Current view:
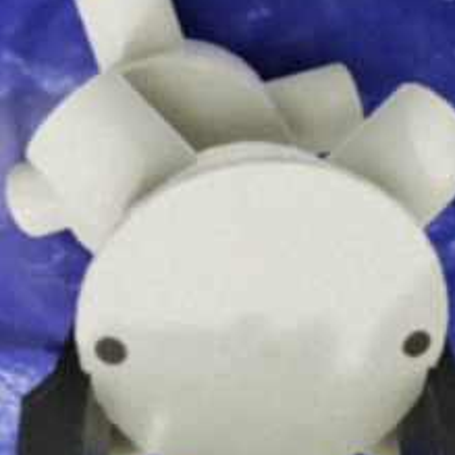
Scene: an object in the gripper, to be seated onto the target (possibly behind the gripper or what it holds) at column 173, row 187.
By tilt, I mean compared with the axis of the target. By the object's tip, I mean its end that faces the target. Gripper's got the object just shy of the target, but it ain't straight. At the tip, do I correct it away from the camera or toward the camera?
Toward
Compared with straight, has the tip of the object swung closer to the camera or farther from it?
farther
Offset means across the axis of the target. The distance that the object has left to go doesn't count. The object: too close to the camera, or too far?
Too far
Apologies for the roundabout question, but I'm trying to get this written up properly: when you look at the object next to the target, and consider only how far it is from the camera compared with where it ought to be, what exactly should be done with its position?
Move it closer to the camera
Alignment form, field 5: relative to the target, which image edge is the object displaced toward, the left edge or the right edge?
Right edge
